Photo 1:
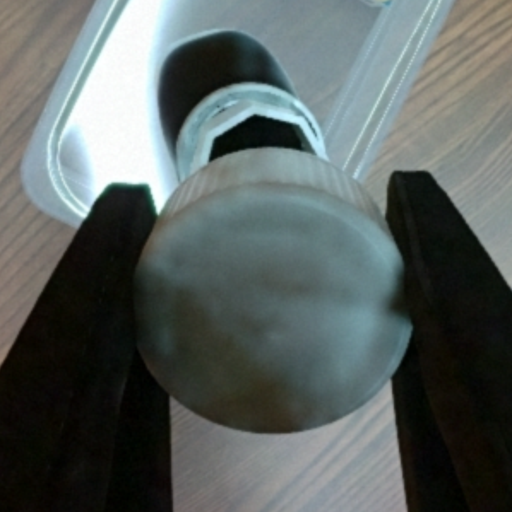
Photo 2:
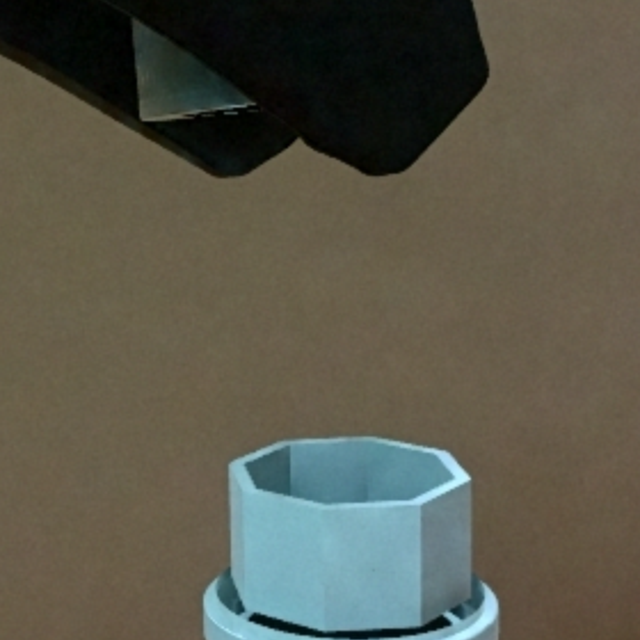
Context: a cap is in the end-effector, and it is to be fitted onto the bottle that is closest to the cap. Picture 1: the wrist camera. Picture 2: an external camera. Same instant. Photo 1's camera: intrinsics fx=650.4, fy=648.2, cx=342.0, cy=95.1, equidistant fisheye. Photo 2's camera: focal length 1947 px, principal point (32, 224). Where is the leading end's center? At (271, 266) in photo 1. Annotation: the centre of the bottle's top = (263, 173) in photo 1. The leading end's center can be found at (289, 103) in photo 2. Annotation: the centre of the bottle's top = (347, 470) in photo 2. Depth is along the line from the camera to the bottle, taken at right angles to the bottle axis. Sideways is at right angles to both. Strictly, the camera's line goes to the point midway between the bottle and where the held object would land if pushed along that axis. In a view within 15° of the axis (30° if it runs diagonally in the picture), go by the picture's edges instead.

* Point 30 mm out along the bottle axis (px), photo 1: (299, 220)
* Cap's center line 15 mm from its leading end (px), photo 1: (271, 321)
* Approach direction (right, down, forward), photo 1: [-0.28, -0.09, 0.96]
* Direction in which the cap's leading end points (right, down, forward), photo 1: [-0.10, -0.12, 0.99]
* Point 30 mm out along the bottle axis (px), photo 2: (344, 178)
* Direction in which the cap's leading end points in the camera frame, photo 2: [0.12, 0.99, 0.02]
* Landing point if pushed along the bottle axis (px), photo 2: (294, 461)
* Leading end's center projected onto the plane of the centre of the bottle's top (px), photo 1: (235, 194)
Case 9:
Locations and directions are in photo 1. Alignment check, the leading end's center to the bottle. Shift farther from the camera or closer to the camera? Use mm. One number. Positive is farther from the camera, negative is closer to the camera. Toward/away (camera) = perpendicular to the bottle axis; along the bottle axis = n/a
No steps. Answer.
-0.5
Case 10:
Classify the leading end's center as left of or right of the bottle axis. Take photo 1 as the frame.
Left
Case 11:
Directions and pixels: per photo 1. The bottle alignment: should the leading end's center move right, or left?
Right
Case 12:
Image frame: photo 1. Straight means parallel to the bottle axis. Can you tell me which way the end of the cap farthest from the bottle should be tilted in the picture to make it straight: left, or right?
Right
